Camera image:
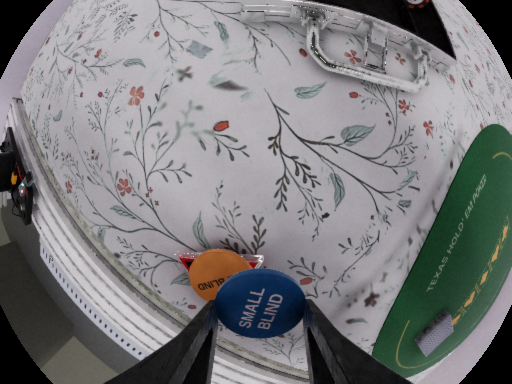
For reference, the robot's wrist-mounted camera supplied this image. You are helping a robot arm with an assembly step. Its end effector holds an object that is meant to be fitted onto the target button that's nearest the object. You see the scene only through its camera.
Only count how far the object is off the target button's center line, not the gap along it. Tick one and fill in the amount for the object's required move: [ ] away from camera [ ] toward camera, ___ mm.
Away from camera, 12.2 mm
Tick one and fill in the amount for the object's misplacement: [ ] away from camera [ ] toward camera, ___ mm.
Toward camera, 12.2 mm
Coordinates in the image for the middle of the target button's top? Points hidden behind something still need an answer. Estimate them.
(220, 282)
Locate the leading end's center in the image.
(260, 304)
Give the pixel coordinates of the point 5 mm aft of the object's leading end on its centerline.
(260, 310)
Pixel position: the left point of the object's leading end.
(216, 296)
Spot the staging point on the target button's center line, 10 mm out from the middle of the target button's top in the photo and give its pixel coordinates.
(217, 290)
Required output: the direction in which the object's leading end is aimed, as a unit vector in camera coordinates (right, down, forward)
[0.02, -0.12, 0.99]
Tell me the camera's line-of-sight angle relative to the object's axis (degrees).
40°
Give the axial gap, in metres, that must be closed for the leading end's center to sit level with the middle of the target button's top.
0.0302 m
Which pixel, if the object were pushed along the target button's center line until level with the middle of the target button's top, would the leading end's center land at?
(261, 276)
